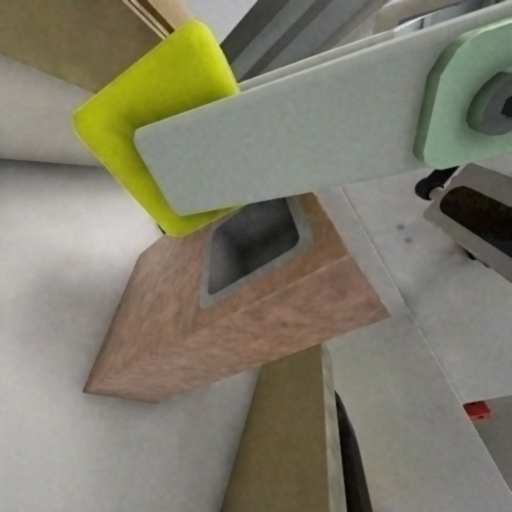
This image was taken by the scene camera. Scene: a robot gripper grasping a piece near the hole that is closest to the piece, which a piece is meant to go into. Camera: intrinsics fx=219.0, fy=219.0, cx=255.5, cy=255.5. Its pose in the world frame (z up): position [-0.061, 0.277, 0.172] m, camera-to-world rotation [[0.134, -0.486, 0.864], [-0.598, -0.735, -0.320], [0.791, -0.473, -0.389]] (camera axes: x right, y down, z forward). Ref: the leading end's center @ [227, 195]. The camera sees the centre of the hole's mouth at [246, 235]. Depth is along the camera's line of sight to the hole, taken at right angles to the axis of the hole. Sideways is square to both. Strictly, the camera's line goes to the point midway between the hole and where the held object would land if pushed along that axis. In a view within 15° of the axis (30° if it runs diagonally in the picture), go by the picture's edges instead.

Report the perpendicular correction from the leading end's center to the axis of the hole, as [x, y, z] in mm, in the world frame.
[-4.4, -1.6, -3.9]
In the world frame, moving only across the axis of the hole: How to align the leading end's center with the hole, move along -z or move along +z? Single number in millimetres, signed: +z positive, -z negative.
-3.9
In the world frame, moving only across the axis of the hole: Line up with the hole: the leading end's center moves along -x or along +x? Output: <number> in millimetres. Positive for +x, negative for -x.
-4.4
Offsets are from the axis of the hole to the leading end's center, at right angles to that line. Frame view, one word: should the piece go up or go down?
down
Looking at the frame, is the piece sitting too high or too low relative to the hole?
Too high
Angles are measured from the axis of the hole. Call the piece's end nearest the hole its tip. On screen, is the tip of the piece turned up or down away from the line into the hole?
down
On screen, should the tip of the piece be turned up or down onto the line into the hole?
up
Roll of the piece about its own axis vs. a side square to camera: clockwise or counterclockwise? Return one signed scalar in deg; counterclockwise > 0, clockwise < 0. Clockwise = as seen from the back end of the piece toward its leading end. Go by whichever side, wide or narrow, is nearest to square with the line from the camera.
-15
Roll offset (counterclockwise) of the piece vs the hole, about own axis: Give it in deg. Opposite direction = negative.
2
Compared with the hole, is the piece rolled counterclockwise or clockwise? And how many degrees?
Counterclockwise, 2 degrees
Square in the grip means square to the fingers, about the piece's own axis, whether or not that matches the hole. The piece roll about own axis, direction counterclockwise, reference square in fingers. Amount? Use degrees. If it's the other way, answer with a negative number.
2
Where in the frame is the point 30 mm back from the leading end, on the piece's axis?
[164, 96]
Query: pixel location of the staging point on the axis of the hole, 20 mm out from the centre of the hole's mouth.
[205, 197]
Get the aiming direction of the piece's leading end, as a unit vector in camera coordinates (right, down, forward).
[0.46, 0.69, 0.56]
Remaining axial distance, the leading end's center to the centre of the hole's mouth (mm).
14.4 mm
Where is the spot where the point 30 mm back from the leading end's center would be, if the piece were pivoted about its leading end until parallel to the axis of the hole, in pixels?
[145, 112]
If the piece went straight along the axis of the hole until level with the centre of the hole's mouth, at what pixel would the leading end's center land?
[253, 222]
